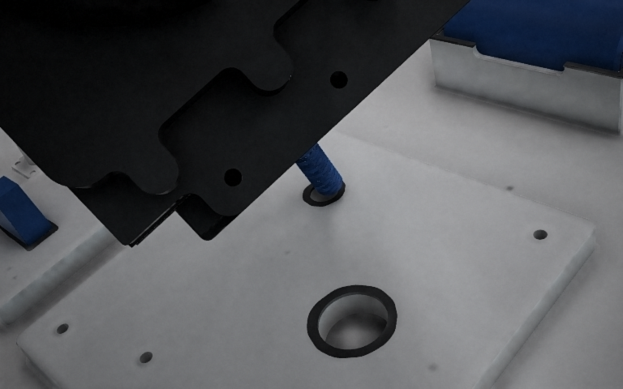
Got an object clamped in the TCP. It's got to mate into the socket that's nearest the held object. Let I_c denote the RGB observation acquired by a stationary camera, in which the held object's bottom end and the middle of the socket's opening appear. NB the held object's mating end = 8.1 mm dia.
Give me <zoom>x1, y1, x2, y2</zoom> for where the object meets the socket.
<zoom>280, 120, 390, 230</zoom>
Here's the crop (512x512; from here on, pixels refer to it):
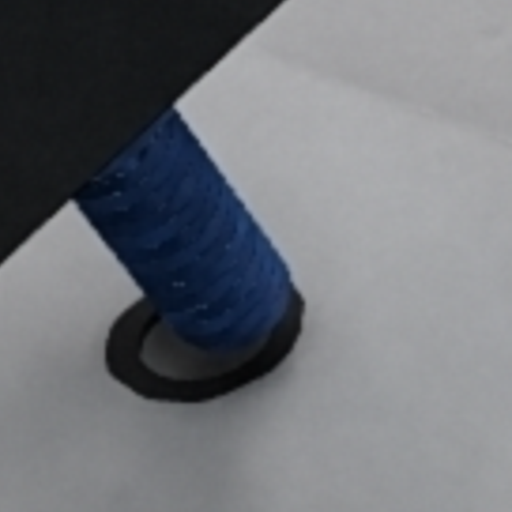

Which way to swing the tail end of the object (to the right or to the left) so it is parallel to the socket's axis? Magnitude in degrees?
right, 14°

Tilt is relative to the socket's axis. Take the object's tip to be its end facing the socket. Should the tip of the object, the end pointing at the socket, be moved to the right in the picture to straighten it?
No

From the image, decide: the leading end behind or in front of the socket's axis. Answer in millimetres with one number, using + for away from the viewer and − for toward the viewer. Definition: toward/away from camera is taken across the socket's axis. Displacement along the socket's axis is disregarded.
-2.2

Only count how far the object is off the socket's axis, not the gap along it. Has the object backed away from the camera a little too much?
No

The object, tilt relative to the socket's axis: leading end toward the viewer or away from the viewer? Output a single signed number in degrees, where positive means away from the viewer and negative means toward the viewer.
+8

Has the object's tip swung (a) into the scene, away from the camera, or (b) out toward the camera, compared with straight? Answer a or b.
a
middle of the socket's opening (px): (205, 332)
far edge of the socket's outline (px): (192, 289)
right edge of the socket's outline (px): (272, 311)
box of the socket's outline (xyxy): [137, 286, 273, 380]
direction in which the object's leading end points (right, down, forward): [0.44, 0.55, 0.71]
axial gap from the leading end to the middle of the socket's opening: 3.5 mm
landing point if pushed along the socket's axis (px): (245, 343)
